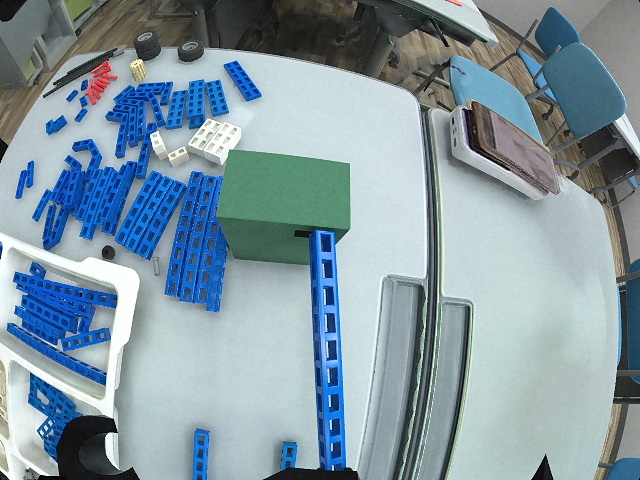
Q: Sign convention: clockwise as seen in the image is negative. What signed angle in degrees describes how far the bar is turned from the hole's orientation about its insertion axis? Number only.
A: -14.2
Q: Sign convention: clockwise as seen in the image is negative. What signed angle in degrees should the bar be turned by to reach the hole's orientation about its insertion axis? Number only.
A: 14.2
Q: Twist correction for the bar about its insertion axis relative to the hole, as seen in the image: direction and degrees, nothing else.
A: counterclockwise 14.2°
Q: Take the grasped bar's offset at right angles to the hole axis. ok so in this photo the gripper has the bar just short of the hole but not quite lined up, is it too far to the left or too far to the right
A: too far to the right
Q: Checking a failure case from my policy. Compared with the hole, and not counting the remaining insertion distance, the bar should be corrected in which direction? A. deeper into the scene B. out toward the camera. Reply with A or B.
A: A
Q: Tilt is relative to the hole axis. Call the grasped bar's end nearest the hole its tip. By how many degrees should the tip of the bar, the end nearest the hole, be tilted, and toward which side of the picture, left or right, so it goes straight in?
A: 4.5° to the right
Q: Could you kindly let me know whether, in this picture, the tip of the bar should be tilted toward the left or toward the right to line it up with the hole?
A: The tip should be tilted toward the right.
